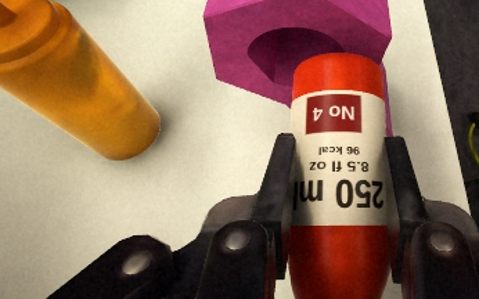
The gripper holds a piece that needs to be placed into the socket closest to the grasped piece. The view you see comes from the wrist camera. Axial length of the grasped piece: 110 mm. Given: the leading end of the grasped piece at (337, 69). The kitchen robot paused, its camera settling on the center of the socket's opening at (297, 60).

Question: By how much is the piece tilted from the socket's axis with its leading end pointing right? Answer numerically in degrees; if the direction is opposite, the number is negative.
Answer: -0.7

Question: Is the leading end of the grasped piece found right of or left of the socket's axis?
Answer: right

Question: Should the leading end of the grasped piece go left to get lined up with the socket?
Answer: yes

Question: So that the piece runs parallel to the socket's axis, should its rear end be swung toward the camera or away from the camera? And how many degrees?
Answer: 11.0° toward

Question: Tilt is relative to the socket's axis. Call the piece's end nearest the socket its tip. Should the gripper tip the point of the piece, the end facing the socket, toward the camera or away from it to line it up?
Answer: Away from it
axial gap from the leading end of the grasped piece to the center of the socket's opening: 4.2 mm
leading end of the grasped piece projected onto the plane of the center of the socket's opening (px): (337, 60)
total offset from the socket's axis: 15.5 mm
